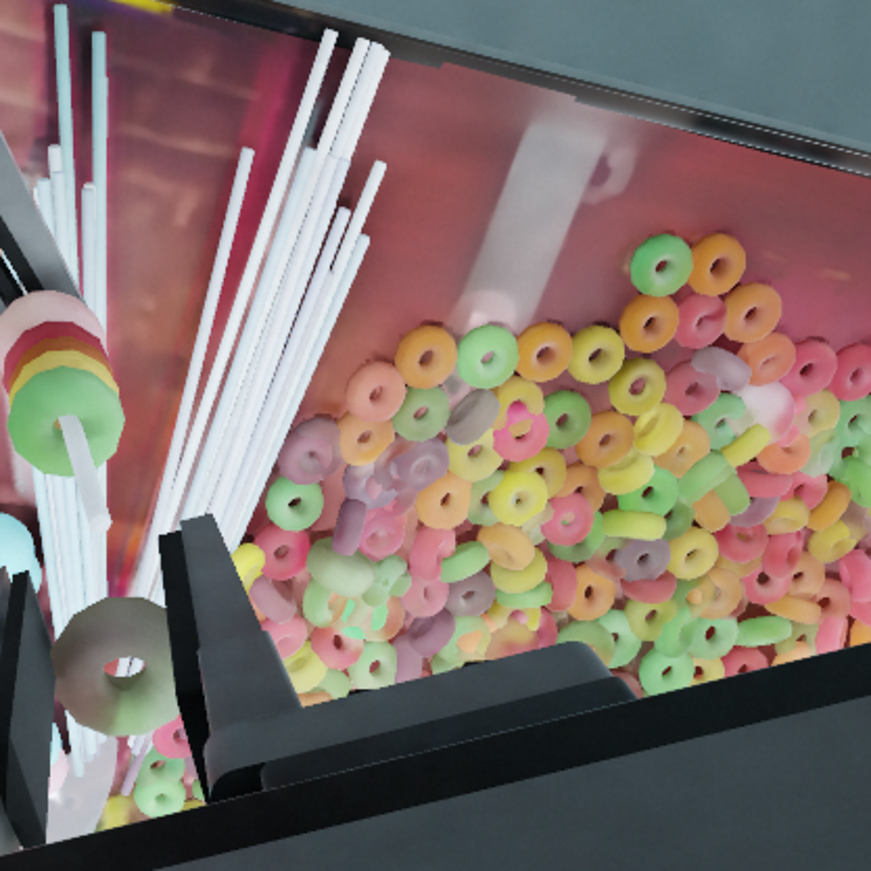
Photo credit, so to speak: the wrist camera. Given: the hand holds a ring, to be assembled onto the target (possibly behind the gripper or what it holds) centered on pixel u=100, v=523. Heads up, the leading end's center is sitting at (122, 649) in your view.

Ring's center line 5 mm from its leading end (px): (125, 672)
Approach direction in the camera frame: [-0.21, -0.56, 0.80]
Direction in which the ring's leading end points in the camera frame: [-0.10, -0.55, 0.83]
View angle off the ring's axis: 33°
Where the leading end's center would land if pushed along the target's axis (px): (87, 535)
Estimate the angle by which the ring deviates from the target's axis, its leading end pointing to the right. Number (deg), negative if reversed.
6
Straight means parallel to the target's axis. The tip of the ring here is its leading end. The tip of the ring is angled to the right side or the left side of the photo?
It is angled to the right side.
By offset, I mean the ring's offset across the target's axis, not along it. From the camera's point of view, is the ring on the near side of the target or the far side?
The far side.
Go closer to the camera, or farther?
Closer.
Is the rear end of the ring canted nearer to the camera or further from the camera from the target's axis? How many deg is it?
Nearer, 3°
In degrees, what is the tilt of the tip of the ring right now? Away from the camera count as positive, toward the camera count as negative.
+3°
